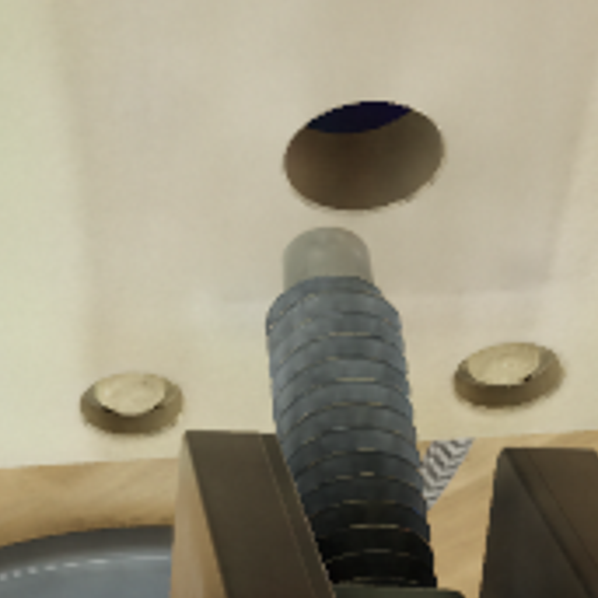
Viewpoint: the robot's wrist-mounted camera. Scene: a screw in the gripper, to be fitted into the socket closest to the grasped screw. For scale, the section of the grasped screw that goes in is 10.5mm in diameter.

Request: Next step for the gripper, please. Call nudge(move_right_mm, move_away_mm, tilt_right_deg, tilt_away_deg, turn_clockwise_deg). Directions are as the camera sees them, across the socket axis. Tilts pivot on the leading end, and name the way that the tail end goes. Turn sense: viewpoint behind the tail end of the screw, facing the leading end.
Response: nudge(4.3, 3.9, 0, 3, 0)

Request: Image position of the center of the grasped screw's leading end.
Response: [324, 254]

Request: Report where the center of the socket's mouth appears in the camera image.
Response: [363, 159]

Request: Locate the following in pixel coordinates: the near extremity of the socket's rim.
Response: [357, 104]

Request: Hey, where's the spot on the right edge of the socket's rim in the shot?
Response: [444, 148]

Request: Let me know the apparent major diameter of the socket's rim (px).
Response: 161

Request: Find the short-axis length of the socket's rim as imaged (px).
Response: 108

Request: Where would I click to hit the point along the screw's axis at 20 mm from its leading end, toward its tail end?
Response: [345, 433]

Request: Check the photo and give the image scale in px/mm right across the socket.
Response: 11.5

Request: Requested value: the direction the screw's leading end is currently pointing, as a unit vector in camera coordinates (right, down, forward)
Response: [0.04, -0.76, 0.64]

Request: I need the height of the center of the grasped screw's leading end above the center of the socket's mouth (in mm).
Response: 13.9

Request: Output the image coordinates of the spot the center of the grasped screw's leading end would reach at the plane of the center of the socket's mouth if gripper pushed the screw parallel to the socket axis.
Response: [310, 137]

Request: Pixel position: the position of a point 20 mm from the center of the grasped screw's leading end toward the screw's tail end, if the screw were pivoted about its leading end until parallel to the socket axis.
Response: [346, 441]

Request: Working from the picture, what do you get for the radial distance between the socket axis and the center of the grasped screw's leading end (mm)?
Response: 5.8
